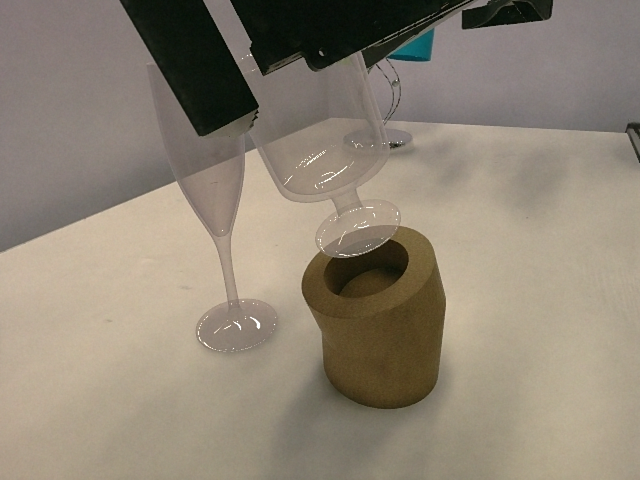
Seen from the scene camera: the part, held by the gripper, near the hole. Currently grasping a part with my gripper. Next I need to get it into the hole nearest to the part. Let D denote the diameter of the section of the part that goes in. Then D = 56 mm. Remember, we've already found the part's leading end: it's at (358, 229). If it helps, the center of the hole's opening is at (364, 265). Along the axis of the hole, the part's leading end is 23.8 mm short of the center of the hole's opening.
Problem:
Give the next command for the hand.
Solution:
Shift the part 4 mm left and 7 mm closer to the camera. Then slide it straight in.
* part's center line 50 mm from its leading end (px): (330, 160)
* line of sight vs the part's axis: 57 degrees
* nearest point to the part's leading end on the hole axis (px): (353, 237)
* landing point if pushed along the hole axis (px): (368, 257)
